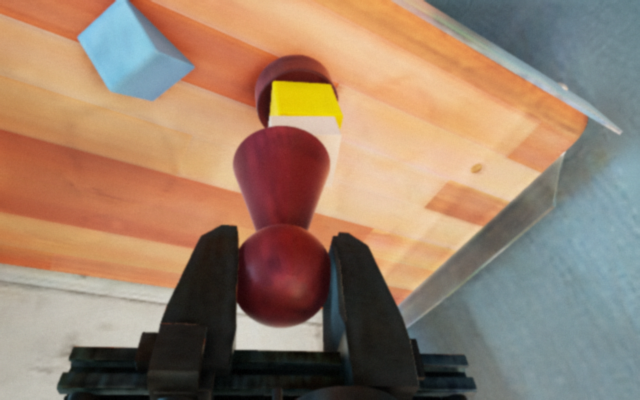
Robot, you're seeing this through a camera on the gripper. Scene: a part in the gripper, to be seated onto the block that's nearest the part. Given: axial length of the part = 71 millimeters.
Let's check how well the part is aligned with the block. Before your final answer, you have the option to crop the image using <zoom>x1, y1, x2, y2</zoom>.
<zoom>100, 80, 420, 400</zoom>
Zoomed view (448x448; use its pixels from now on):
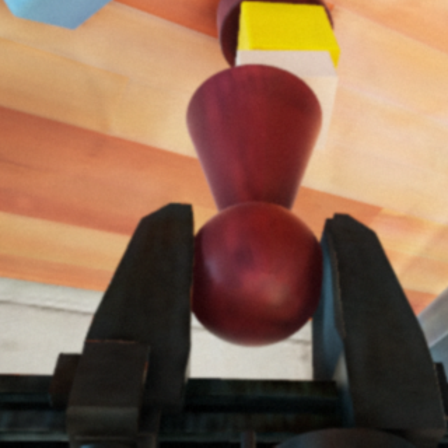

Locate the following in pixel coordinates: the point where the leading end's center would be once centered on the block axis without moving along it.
(287, 121)

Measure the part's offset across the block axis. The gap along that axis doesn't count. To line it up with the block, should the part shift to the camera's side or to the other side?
the other side

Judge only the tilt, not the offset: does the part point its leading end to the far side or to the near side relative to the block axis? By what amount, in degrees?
1° to the far side

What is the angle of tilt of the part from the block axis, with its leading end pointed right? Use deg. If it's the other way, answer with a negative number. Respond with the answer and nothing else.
+6

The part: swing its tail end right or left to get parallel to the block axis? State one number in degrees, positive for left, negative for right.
-6

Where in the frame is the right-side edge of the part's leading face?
(321, 110)

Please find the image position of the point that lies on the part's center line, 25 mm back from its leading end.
(255, 179)

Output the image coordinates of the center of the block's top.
(286, 116)

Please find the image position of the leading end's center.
(255, 119)

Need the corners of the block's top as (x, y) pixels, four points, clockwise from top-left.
(240, 76), (340, 76), (325, 150), (236, 152)

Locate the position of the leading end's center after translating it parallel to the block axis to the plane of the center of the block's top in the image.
(254, 114)

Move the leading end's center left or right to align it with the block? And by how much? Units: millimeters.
9 mm right

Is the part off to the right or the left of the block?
It's off to the left.
